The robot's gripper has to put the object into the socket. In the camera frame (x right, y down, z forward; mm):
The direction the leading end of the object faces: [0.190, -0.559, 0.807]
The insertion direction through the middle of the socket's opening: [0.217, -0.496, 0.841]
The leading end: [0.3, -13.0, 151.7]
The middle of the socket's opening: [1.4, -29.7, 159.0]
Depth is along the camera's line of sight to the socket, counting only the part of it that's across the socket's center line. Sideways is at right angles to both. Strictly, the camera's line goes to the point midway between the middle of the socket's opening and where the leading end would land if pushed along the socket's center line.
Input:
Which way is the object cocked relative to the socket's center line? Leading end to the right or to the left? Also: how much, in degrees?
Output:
3 degrees left

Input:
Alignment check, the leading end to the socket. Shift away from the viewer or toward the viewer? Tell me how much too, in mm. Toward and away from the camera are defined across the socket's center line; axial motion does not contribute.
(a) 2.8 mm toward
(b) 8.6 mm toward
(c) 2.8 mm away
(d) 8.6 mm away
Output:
b

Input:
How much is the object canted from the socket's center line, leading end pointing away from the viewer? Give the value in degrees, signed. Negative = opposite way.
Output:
-3

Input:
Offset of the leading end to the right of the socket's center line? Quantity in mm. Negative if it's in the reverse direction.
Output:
6.7
